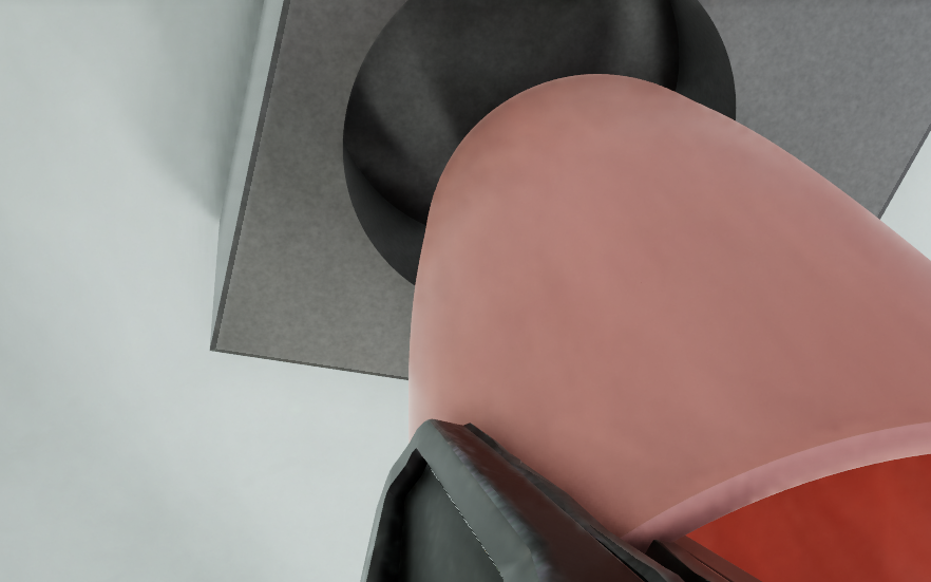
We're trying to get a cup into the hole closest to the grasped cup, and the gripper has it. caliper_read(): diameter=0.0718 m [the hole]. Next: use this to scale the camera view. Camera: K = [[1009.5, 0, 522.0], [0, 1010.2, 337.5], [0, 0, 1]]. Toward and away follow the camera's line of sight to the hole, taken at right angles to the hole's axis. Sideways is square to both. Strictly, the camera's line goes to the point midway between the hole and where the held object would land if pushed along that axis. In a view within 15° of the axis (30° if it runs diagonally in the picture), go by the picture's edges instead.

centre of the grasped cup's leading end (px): (578, 215)
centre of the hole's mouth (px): (545, 148)
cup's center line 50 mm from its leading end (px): (661, 385)
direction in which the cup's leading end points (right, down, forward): [-0.19, -0.57, 0.80]
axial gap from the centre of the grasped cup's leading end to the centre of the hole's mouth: 8 mm
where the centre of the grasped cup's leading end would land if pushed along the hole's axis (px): (568, 196)
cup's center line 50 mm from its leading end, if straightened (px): (667, 382)
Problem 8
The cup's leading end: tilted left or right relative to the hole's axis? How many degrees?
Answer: right, 1.1°
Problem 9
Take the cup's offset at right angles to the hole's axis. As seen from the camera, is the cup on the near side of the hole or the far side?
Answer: far
